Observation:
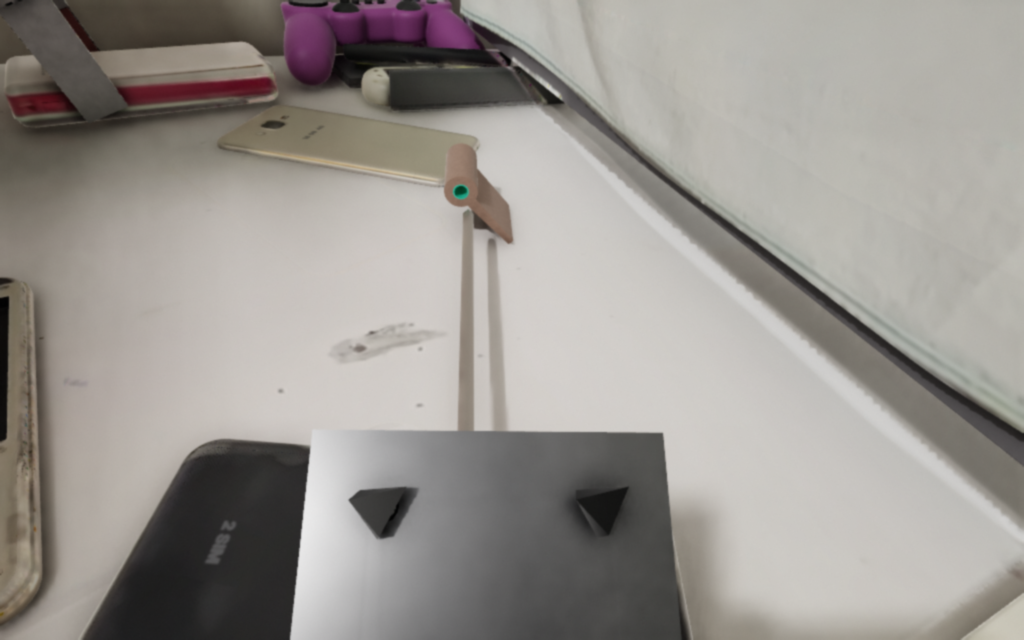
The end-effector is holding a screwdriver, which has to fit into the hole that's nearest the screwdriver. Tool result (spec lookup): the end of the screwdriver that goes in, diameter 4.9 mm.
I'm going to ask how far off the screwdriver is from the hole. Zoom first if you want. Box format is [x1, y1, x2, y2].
[420, 150, 520, 250]
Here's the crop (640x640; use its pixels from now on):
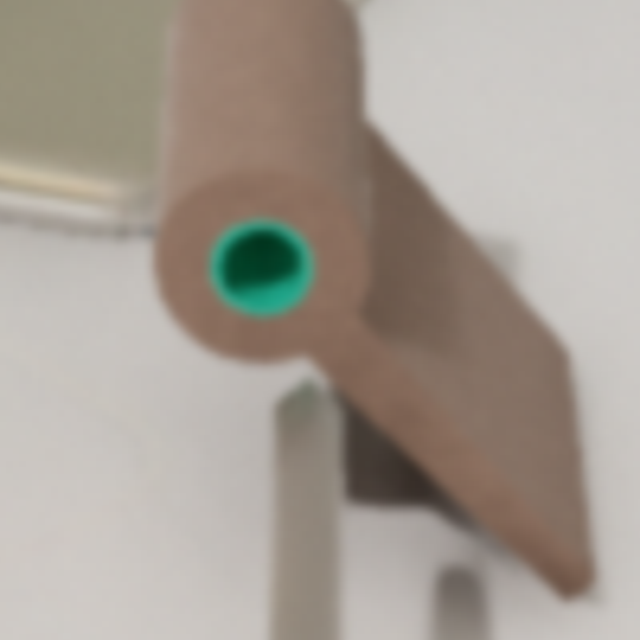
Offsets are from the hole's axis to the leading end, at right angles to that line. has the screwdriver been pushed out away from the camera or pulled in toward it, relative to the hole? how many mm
pushed out away from the camera, 3.8 mm
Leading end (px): x=308, y=381
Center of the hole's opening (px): x=262, y=268
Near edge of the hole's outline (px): x=262, y=229
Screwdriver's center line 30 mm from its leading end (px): x=306, y=600
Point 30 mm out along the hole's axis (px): x=258, y=472
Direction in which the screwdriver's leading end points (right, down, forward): [-0.05, -0.63, 0.77]
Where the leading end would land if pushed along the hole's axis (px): x=308, y=316
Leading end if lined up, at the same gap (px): x=261, y=332
